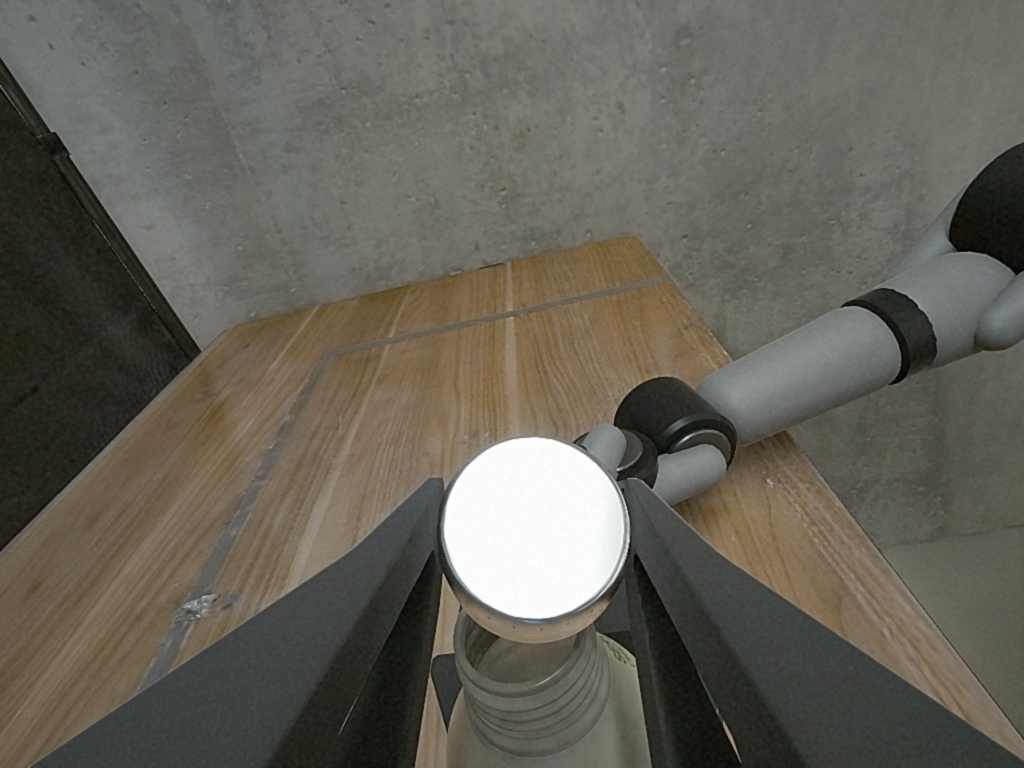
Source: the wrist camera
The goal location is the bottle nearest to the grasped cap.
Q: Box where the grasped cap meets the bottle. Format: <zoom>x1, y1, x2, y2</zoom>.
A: <zoom>400, 438, 730, 768</zoom>
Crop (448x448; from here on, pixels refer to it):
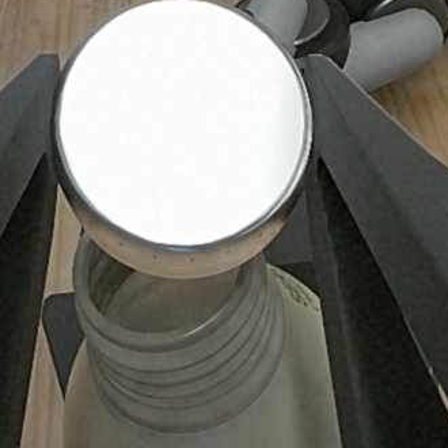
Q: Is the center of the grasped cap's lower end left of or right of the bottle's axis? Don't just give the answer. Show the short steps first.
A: Lower end at (180, 146), bottle at (160, 251)
Gap along the axis ≈ 25.8 mm
Pushed straight on, it lands at (210, 248)
Its miss has a component of 48.2 px right
Scale that way ≈ 5.69 px/mm
Offset = 48.2 / 5.69 = 8.5 mm
Answer: right
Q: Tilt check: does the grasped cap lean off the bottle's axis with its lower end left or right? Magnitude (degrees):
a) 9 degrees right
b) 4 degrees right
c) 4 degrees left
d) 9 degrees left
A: c
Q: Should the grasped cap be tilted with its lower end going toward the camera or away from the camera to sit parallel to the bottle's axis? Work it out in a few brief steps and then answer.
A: If it were straight, the grasped cap would be seen about 44° from end-on
It's seen about 16° from end-on
Its rear end leans 44 - 16 = 28° toward the camera, so its lower end points away from the camera
Answer: toward
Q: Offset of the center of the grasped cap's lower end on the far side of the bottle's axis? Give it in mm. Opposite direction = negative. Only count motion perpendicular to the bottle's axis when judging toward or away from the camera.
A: -2.7
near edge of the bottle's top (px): (185, 338)
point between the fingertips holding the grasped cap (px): (181, 85)
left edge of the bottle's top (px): (70, 283)
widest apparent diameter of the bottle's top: 190 px
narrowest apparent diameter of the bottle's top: 159 px
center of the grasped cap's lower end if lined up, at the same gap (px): (126, 151)
